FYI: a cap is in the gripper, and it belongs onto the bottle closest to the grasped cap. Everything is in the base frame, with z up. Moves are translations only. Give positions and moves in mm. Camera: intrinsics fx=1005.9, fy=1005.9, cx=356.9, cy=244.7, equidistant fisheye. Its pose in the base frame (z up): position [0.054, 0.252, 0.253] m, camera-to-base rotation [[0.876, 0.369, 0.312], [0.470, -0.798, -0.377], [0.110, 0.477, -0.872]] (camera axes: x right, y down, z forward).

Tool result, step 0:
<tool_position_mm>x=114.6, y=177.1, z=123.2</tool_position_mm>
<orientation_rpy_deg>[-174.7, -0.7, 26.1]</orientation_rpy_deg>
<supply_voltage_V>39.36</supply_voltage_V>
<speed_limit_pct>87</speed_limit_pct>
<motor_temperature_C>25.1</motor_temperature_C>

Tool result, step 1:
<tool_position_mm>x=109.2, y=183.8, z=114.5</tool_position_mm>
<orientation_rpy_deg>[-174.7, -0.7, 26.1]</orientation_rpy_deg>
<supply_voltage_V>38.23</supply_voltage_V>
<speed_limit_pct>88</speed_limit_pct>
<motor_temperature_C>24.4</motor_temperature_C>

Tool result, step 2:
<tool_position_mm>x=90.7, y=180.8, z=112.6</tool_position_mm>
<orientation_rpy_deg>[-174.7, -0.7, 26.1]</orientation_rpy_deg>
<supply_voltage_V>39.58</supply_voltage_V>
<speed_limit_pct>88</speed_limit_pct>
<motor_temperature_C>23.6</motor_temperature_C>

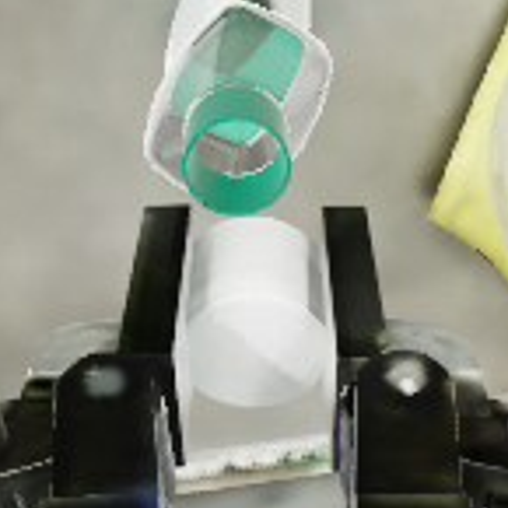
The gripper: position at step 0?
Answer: x=114.6, y=177.1, z=123.2
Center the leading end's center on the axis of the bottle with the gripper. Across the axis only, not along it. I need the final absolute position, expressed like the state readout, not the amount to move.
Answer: x=86.6, y=184.1, z=112.6
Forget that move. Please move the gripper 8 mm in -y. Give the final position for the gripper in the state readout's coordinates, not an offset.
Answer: x=90.7, y=172.8, z=112.6
